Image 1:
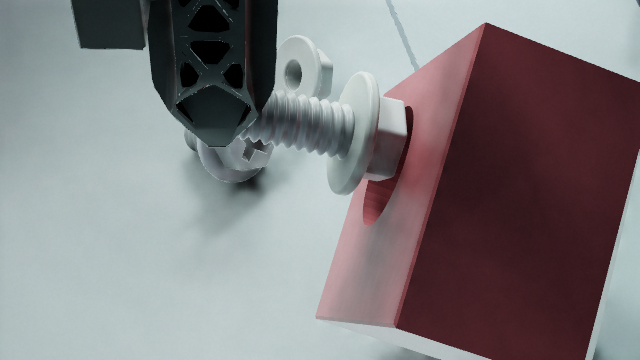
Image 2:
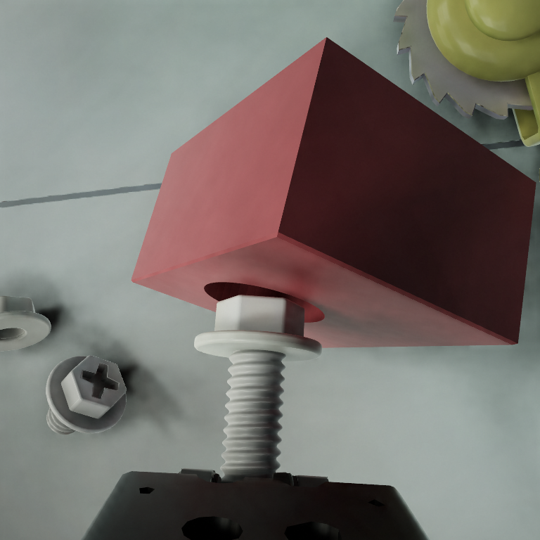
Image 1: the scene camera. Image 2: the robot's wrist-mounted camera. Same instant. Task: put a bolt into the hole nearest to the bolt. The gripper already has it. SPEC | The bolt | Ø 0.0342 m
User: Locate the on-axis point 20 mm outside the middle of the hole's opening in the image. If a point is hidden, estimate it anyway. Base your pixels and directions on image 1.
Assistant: (321, 142)
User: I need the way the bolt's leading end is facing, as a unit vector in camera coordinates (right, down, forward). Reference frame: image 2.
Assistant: [0.06, -0.96, 0.27]
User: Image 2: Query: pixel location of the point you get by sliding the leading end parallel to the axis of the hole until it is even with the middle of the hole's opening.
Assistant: (262, 295)
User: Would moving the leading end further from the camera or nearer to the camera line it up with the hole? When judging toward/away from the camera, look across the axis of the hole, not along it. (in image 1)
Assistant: further
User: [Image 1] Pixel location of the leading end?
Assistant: (393, 142)
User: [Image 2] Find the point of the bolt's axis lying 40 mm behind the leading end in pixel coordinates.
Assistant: (251, 456)
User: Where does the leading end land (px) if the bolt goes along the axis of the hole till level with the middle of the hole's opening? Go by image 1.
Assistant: (400, 145)
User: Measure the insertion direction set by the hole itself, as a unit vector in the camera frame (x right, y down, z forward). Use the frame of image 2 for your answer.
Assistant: [0.23, -0.93, 0.28]
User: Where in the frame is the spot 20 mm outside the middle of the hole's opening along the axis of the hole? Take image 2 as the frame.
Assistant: (247, 371)
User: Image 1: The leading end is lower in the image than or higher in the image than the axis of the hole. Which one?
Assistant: higher
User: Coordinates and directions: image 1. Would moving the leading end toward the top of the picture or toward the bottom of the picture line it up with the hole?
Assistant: down
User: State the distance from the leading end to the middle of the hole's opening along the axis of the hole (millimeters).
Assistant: 2.1 mm
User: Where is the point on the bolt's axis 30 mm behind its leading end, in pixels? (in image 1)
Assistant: (289, 120)
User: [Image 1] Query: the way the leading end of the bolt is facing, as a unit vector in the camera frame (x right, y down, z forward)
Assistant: [0.94, 0.18, 0.27]
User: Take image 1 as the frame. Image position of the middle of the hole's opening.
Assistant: (387, 165)
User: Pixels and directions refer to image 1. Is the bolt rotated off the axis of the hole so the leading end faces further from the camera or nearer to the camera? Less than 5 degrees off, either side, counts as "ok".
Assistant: further
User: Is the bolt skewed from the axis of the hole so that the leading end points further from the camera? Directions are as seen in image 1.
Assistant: yes
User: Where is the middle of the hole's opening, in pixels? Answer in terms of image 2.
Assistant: (264, 303)
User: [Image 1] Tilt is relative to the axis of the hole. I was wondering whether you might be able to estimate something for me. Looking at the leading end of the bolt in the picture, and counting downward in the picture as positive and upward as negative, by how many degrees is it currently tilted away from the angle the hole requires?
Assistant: -8°
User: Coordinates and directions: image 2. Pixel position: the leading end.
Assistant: (261, 303)
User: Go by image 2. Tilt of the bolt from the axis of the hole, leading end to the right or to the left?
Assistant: left
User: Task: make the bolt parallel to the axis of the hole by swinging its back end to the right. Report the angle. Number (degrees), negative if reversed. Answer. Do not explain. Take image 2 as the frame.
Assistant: -10
